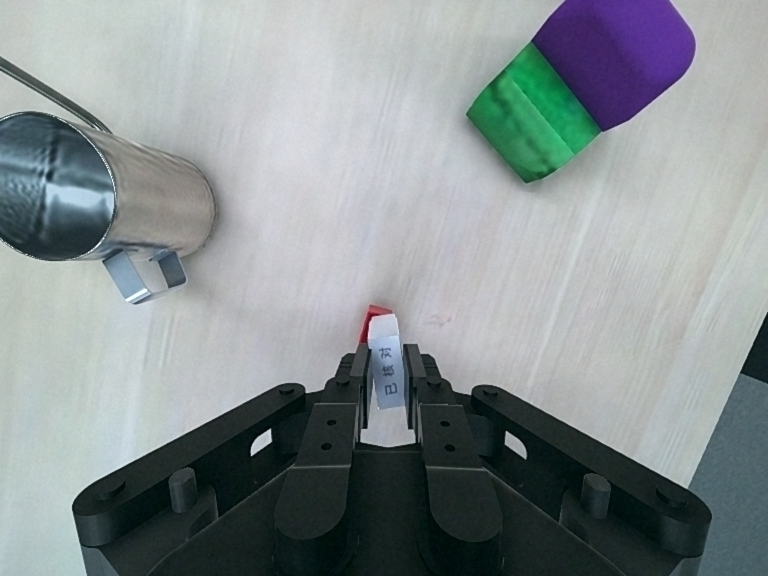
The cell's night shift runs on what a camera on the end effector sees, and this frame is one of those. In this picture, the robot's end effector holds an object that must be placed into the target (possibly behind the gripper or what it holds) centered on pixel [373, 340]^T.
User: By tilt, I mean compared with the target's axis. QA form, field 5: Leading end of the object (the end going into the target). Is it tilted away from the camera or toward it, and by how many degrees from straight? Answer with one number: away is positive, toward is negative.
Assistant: 5°

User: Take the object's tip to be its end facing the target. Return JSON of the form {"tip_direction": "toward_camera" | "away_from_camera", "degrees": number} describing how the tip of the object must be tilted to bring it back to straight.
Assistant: {"tip_direction": "toward_camera", "degrees": 5}

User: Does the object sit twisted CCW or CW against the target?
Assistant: It sits twisted 25° CCW.

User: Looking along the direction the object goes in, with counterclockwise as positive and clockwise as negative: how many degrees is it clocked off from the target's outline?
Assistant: 25°

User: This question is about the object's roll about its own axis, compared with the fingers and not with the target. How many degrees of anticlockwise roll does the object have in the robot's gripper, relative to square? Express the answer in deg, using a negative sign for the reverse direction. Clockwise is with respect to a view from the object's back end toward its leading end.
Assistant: 9

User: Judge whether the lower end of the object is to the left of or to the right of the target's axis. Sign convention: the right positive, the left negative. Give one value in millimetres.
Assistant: 8.9

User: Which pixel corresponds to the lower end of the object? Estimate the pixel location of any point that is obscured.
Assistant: [387, 341]

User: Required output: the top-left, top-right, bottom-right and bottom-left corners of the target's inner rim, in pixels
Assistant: [369, 312], [392, 319], [377, 368], [354, 362]

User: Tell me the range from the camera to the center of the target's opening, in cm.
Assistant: 21.4 cm

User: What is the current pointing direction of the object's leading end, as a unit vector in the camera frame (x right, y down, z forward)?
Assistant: [0.00, -0.07, 1.00]

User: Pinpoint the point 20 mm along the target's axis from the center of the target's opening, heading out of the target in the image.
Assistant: [372, 351]

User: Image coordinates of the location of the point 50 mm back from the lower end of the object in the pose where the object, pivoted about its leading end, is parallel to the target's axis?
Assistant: [388, 373]
